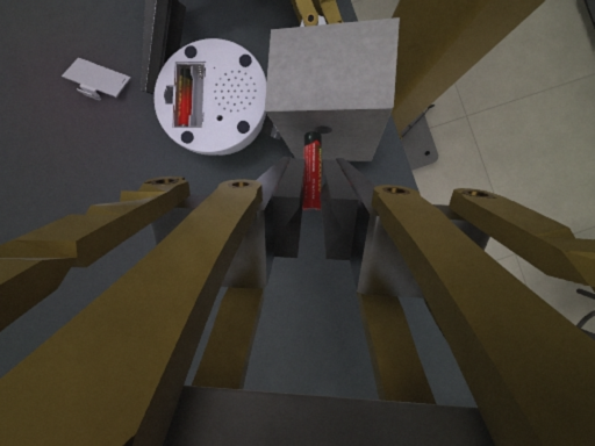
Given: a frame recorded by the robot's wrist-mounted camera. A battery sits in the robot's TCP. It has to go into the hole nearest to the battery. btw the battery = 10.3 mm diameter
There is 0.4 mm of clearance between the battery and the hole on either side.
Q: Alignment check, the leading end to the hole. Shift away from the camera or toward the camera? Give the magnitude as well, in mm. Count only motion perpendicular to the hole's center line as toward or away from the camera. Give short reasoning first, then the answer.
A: Leading end at (312, 133), hole at (323, 130)
Gap along the axis ≈ 5.8 mm
Pushed straight in, it lands at (313, 123)
Its miss has a component of 5.7 px toward the camera
Scale that way ≈ 0.74 px/mm
Offset = 5.7 / 0.74 = 7.7 mm
So: Away, 7.7 mm

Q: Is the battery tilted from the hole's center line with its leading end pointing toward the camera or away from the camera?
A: Away
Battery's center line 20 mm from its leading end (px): (312, 167)
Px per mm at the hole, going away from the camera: 0.7
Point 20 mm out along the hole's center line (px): (320, 162)
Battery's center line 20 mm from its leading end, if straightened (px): (310, 168)
